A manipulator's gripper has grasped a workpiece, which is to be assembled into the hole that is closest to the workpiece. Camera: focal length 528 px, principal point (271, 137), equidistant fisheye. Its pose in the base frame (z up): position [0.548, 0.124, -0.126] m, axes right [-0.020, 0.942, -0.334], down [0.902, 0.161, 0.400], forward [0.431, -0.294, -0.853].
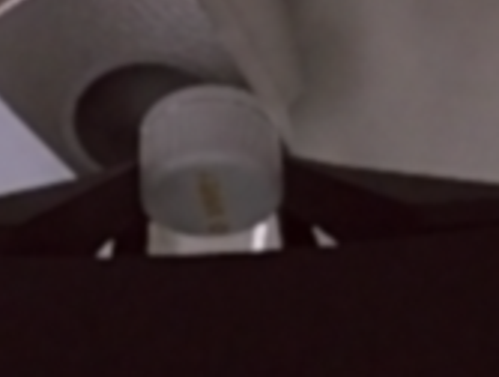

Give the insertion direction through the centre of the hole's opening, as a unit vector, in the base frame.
[-0.29, -0.45, -0.84]

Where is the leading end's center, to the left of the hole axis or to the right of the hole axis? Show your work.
Leading end at (209, 134), hole at (149, 127)
Gap along the axis ≈ 3.4 mm
Pushed straight in, it lands at (208, 124)
Its miss has a component of 58.6 px right
Scale that way ≈ 4.26 px/mm
Offset = 58.6 / 4.26 = 13.8 mm
So: right

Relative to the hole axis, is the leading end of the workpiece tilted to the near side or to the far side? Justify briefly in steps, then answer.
If it were straight, the workpiece would be seen about 42° from end-on
It's seen about 49° from end-on
Its tail end leans 49 - 42 = 7° to the far side, so its leading end points to the near side
So: near side

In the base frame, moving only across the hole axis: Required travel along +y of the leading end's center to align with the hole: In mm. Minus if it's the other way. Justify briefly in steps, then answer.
Move right ≈ -13.8 mm, along [0.05, 0.87, -0.48]
Move to the far side ≈ 0.7 mm, along [0.96, -0.18, -0.23]
y: -13.8 × 0.87 + 0.7 × -0.18 = -12.1 mm
So: -12.1

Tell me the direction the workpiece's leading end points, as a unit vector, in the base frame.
[-0.40, -0.42, -0.82]
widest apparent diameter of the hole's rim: 155 px
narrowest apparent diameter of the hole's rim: 118 px
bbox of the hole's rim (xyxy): [73, 62, 227, 180]
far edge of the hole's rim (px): (153, 180)
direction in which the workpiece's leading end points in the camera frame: [-0.11, -0.75, 0.65]
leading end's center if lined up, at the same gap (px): (149, 136)
